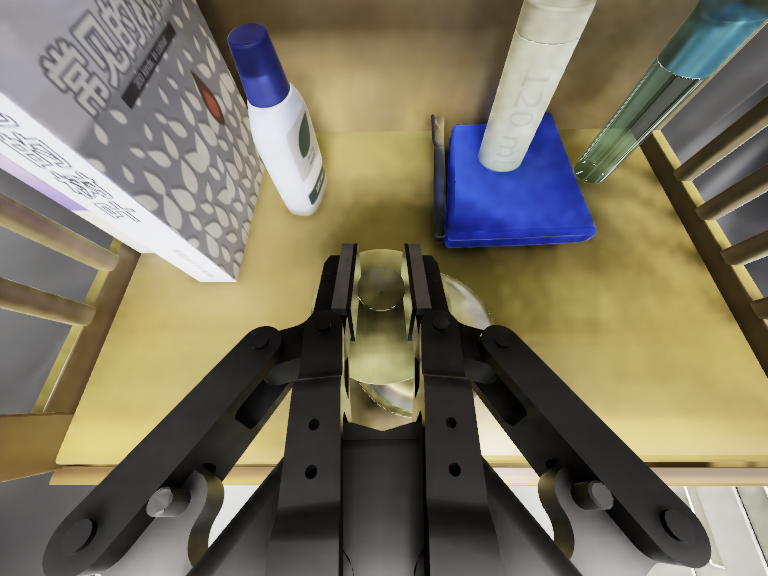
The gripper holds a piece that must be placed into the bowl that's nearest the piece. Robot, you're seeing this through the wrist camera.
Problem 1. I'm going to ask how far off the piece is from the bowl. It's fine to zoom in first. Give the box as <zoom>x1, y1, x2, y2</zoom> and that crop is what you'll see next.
<zoom>120, 120, 540, 540</zoom>
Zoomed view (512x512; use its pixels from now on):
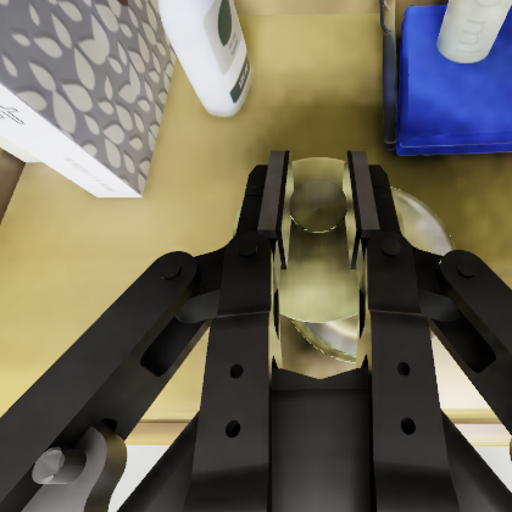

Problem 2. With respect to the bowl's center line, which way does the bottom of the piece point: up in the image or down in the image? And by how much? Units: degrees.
Down, 1°

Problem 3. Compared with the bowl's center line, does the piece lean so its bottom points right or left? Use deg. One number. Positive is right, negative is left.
-1

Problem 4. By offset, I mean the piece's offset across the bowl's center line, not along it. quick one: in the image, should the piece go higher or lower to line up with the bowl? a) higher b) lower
b

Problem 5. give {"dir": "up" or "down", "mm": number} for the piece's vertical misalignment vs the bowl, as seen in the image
{"dir": "up", "mm": 6.6}

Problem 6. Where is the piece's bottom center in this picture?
[319, 231]

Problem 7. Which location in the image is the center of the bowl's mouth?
[368, 262]

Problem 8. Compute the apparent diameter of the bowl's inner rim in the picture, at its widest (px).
169 px

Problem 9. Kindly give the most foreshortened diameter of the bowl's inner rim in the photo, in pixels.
159 px

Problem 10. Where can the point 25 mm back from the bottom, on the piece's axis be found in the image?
[318, 208]

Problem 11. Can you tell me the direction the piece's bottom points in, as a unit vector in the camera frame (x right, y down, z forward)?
[0.00, 0.41, 0.91]

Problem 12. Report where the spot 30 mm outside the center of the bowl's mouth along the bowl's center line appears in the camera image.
[377, 245]

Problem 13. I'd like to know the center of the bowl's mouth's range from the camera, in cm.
16.8 cm

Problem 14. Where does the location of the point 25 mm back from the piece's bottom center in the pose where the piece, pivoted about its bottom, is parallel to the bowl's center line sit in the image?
[317, 209]

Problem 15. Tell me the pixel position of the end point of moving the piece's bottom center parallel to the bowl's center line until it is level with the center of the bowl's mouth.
[320, 249]

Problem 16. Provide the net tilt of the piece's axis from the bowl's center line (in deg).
1°

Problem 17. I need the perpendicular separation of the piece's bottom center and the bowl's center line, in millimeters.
25.6 mm
